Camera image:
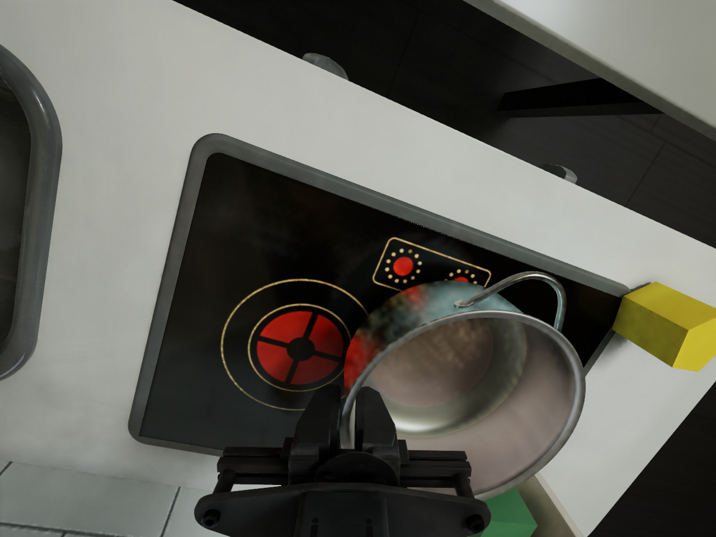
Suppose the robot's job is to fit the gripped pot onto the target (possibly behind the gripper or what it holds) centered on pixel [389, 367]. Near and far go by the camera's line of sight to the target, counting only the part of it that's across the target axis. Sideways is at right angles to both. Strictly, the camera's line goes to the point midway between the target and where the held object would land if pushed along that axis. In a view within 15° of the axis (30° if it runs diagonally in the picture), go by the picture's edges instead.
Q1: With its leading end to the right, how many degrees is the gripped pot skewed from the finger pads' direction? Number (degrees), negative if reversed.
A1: -6.9
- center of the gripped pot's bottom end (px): [432, 356]
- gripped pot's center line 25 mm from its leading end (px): [446, 383]
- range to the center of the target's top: 24.1 cm
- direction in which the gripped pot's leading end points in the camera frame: [-0.12, -0.38, 0.92]
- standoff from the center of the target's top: 5 mm
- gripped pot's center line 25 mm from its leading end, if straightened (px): [446, 383]
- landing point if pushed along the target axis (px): [429, 351]
